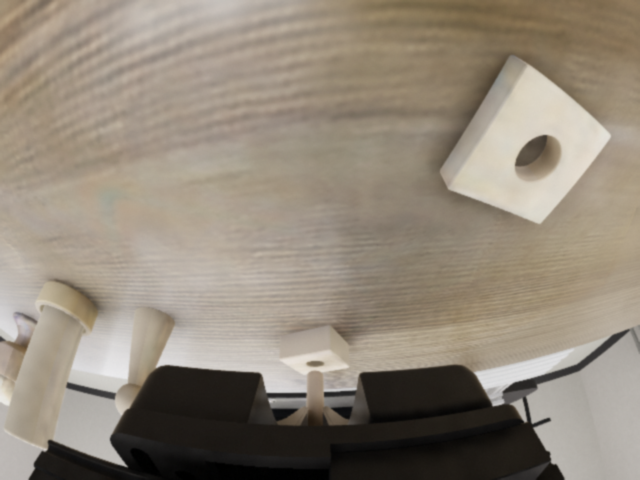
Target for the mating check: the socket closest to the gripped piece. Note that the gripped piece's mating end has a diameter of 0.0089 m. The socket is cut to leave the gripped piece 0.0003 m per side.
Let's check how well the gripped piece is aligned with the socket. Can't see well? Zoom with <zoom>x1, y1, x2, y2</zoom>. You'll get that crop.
<zoom>280, 340, 380, 440</zoom>
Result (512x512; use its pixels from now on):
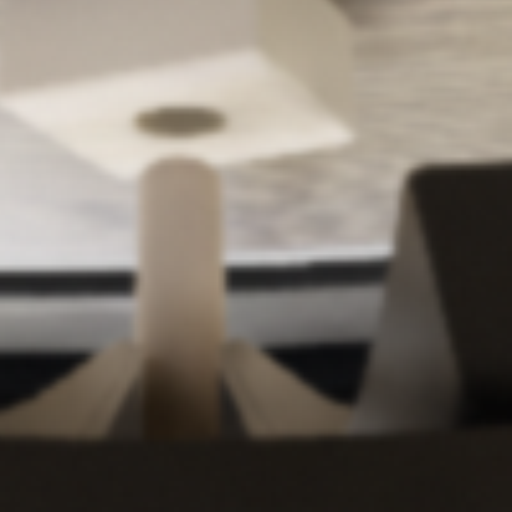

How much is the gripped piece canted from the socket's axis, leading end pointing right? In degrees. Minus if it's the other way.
0

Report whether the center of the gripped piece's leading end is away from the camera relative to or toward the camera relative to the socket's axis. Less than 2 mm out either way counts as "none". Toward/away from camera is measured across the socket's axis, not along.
none

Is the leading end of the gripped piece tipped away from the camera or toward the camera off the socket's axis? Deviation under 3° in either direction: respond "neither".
away

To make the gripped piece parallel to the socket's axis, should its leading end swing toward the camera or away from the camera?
toward

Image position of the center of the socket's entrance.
(181, 124)

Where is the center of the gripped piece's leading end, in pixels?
(180, 178)

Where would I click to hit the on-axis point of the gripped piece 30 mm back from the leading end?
(178, 419)

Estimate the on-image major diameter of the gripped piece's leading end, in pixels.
84 px

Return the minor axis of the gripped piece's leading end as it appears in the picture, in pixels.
50 px

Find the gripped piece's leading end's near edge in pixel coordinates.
(180, 153)

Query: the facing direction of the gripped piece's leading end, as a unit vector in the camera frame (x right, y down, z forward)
[0.00, -0.46, 0.89]

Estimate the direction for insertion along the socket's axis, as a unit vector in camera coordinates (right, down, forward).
[-0.01, -0.73, 0.68]

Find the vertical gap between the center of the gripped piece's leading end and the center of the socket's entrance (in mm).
6 mm

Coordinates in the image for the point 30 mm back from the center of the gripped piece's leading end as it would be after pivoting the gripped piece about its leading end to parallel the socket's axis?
(181, 453)

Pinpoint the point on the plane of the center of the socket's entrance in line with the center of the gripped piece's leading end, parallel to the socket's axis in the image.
(180, 126)

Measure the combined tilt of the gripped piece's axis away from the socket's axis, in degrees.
20°
